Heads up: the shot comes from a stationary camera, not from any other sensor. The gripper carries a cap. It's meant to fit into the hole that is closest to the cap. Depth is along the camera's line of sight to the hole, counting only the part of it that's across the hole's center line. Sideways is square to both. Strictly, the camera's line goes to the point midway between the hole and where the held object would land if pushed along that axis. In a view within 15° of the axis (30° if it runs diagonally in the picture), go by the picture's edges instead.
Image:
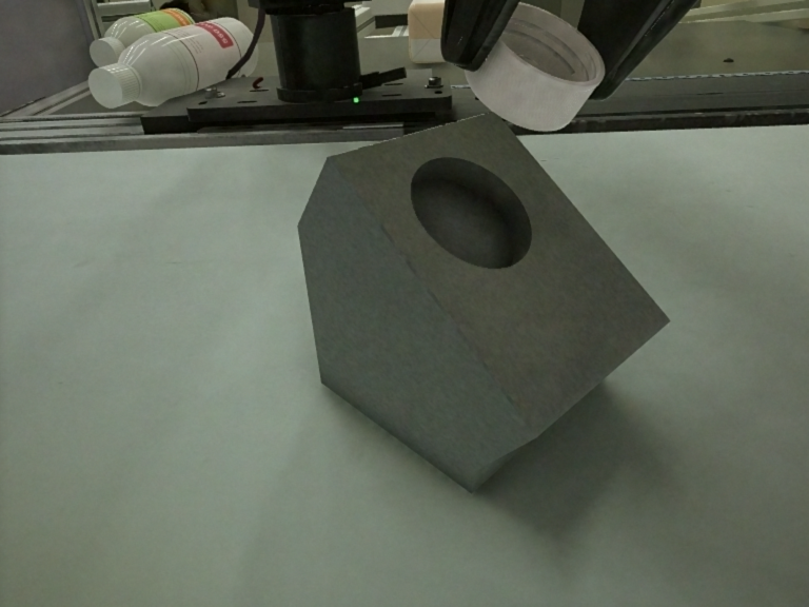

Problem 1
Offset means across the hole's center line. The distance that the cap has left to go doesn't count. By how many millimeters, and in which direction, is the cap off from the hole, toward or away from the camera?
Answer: 22.0 mm away from the camera

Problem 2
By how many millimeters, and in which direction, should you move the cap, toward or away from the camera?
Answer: 22.0 mm toward the camera

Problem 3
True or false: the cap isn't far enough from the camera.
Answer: False

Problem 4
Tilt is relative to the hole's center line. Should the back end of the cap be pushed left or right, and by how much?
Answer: Right, 5°
